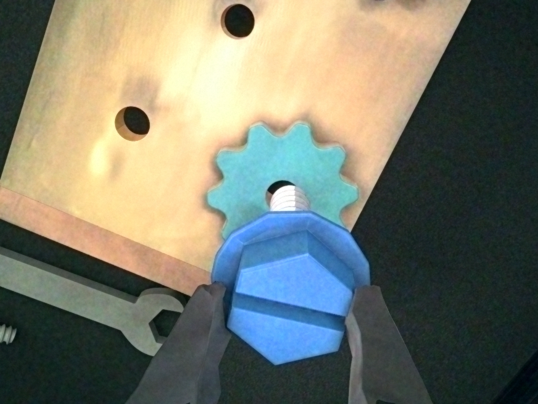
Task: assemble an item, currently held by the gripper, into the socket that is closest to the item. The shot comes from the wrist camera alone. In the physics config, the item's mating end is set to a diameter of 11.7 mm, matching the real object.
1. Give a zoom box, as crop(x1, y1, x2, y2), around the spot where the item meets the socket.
crop(210, 100, 400, 290)
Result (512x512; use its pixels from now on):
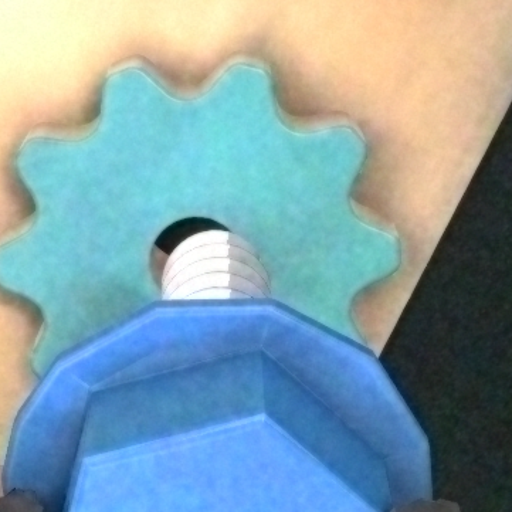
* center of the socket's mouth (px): (196, 262)
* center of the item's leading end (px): (213, 272)
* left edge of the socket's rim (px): (149, 261)
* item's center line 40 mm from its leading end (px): (213, 449)
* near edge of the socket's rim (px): (197, 217)
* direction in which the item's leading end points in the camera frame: [0.03, -0.38, 0.92]
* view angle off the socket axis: 18 deg
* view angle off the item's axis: 22 deg
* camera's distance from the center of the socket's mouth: 20.9 cm
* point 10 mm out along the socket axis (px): (195, 286)
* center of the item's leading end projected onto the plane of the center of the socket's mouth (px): (213, 194)
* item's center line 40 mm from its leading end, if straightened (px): (213, 417)
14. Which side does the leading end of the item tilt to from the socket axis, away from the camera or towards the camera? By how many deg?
towards, 4 deg
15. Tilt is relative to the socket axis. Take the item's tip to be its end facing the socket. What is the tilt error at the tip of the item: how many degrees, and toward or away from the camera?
4° toward the camera
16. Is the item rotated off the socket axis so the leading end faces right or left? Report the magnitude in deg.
0 deg
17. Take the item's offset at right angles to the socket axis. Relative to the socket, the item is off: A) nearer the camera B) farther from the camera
A
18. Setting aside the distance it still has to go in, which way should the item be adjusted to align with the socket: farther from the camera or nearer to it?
Farther
